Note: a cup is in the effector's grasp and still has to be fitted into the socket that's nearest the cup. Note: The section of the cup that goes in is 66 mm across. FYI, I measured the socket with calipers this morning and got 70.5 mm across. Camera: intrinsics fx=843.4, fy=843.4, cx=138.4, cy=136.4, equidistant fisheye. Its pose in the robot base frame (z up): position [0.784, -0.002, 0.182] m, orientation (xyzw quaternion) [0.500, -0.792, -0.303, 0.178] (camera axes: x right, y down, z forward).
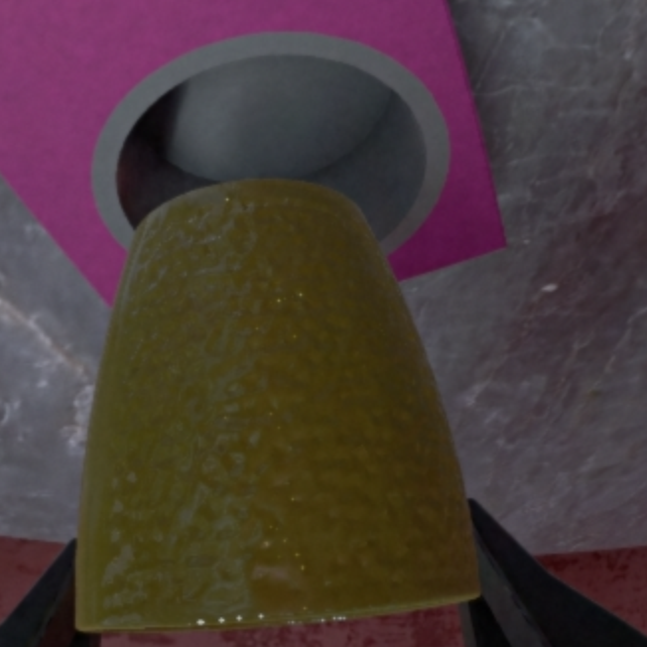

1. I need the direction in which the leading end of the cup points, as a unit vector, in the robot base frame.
[0.24, -0.07, -0.97]
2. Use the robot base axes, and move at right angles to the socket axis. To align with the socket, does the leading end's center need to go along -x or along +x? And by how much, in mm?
-x, 1.2 mm
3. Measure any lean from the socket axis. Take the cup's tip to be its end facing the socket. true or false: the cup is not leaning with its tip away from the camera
true
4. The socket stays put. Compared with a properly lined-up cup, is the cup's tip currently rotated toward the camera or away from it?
The tip is rotated 15° toward the camera.
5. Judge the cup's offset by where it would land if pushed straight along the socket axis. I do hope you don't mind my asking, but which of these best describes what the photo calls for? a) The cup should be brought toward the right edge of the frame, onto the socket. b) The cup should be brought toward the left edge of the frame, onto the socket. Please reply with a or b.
a
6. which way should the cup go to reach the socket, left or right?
right
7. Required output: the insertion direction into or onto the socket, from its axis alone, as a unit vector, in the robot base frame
[0.00, 0.00, -1.00]
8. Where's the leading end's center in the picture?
[248, 237]
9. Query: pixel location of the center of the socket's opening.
[273, 182]
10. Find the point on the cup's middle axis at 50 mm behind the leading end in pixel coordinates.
[268, 469]
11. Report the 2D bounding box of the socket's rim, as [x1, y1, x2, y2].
[116, 55, 426, 281]
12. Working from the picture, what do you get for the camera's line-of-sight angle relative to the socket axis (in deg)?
45°
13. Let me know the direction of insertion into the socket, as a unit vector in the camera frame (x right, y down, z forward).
[0.02, -0.66, 0.75]
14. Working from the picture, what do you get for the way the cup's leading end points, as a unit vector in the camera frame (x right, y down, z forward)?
[-0.02, -0.82, 0.57]
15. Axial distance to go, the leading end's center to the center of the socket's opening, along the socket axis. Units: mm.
14.9 mm
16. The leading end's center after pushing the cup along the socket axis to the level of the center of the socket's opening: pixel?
[244, 188]
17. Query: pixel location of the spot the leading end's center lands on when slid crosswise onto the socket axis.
[279, 231]
